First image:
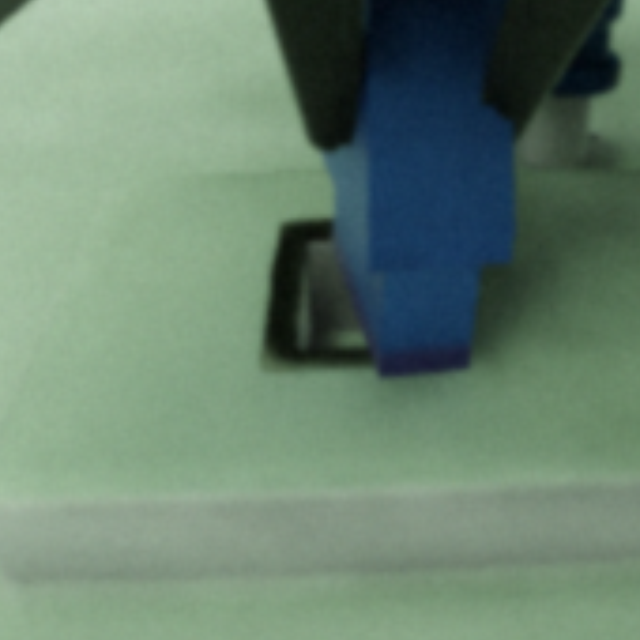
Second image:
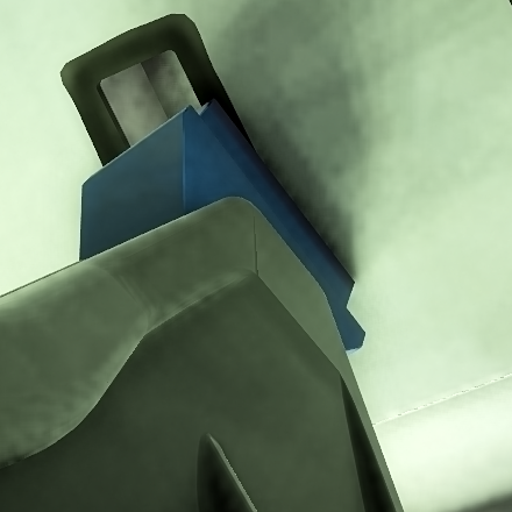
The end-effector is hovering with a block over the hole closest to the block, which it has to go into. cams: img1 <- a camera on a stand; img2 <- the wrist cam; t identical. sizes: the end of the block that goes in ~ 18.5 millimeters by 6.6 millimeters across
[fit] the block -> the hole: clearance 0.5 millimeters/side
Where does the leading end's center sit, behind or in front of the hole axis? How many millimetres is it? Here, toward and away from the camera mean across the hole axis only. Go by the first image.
4.8 mm in front
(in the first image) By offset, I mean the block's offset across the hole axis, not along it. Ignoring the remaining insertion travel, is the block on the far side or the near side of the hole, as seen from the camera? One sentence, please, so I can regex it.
It is on the near side.
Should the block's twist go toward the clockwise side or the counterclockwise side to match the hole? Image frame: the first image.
clockwise
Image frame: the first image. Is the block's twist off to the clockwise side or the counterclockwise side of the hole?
counterclockwise
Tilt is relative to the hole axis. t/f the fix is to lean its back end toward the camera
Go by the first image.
false
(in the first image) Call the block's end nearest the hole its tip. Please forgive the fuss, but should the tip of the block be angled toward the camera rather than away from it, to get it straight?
Yes
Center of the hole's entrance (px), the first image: [344, 283]
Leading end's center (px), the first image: [395, 302]
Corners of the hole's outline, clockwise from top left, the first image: [304, 231], [387, 229], [394, 347], [293, 350]
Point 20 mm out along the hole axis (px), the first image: [341, 46]
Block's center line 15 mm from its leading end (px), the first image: [408, 123]
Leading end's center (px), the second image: [253, 213]
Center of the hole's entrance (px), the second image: [187, 174]
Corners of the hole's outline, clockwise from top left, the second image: [93, 83], [173, 46], [280, 265], [199, 297]
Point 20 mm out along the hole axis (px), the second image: [101, 256]
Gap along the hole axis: 0.9 mm
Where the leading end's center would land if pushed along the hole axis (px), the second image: [255, 210]
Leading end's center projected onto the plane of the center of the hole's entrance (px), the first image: [395, 312]
